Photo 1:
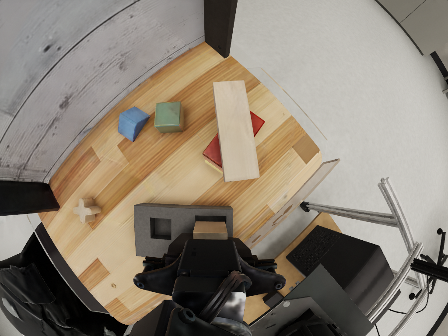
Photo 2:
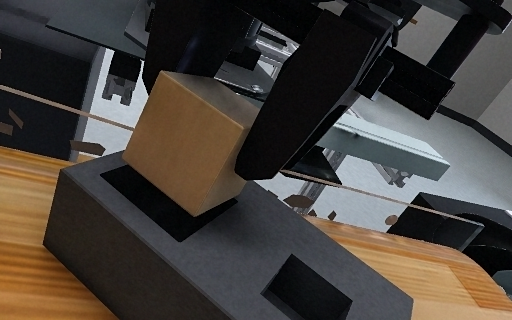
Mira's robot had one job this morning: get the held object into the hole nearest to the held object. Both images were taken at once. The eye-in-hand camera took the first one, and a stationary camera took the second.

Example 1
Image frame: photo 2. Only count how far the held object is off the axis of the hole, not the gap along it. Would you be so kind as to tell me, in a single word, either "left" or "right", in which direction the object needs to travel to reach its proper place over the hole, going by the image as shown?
left
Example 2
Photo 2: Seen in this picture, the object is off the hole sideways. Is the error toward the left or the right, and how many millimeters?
Toward the right, 1.5 mm
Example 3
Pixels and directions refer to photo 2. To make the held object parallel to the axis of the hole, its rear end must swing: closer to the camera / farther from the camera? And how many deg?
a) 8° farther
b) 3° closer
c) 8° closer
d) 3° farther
c
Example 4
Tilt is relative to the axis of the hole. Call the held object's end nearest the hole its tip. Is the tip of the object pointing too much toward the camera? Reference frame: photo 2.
Yes
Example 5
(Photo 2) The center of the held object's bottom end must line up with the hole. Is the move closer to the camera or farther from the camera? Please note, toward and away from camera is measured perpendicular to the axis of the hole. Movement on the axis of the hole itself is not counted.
closer
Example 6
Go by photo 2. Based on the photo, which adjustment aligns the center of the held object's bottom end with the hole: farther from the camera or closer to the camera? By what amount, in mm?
closer, 2.7 mm
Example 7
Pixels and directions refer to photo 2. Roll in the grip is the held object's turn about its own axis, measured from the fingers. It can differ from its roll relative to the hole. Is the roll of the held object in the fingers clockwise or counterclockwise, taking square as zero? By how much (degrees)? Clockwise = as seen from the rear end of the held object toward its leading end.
counterclockwise, 1°
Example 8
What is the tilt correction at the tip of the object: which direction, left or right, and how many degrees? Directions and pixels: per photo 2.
Right, 4°
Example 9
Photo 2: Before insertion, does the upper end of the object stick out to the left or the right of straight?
right
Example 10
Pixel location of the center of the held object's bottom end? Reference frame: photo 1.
[210, 234]
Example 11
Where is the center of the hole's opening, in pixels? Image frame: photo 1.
[210, 231]
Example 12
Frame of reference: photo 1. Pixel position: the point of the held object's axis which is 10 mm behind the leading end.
[210, 238]
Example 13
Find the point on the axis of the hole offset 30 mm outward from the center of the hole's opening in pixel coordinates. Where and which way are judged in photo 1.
[210, 239]
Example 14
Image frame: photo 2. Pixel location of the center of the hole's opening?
[174, 189]
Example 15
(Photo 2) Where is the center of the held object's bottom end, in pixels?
[184, 178]
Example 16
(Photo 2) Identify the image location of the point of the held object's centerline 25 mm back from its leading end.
[219, 112]
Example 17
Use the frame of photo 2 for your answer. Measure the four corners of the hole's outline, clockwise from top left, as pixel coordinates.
[98, 174], [170, 149], [238, 201], [179, 243]
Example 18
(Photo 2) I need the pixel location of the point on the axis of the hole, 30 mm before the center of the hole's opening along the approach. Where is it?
[208, 109]
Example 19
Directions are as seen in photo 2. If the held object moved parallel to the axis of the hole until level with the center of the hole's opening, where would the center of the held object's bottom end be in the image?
[180, 186]
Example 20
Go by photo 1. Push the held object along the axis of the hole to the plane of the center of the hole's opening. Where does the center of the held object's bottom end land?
[210, 234]
